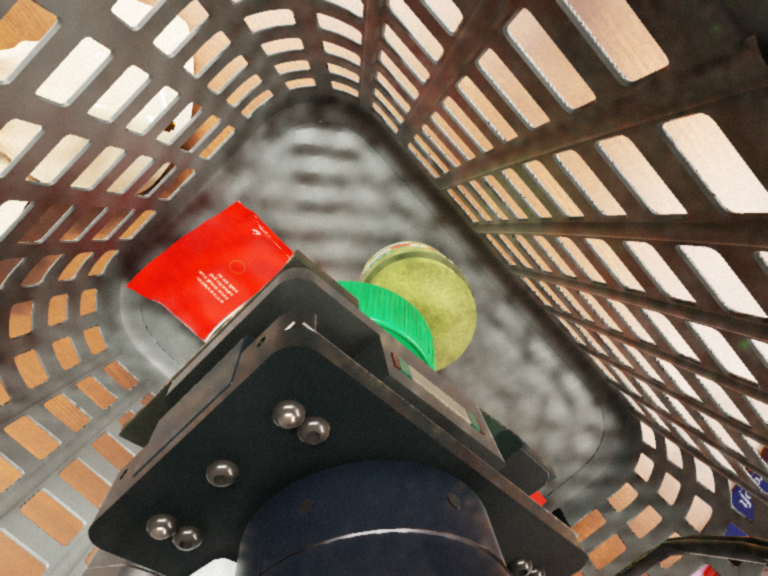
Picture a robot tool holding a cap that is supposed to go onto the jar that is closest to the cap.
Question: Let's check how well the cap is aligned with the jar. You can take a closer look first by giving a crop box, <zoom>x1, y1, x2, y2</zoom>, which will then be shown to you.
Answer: <zoom>90, 100, 510, 520</zoom>
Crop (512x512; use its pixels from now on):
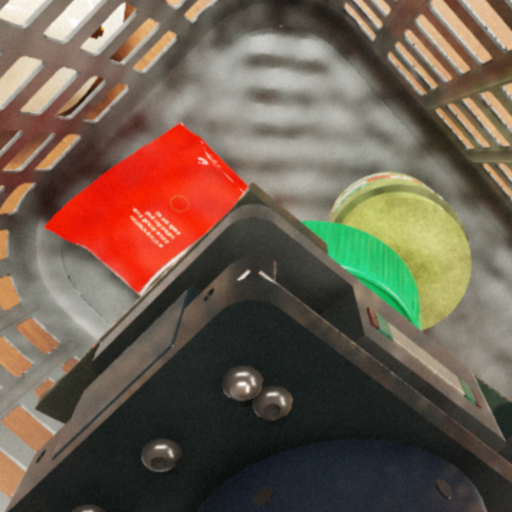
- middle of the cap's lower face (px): (317, 305)
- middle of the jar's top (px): (400, 267)
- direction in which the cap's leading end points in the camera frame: [0.02, -0.54, 0.84]
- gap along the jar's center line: 47.2 mm
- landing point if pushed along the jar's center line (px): (322, 267)

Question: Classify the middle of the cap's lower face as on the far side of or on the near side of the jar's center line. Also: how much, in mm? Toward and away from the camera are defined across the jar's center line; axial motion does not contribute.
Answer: 4.9 mm to the near side

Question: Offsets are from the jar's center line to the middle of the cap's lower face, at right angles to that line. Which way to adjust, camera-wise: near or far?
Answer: Far.

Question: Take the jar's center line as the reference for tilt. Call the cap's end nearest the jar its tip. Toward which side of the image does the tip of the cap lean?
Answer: Right

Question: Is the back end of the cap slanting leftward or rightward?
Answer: It slants leftward.

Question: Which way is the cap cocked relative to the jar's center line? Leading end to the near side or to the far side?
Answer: near side

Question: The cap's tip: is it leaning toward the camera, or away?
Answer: toward
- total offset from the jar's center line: 33.0 mm
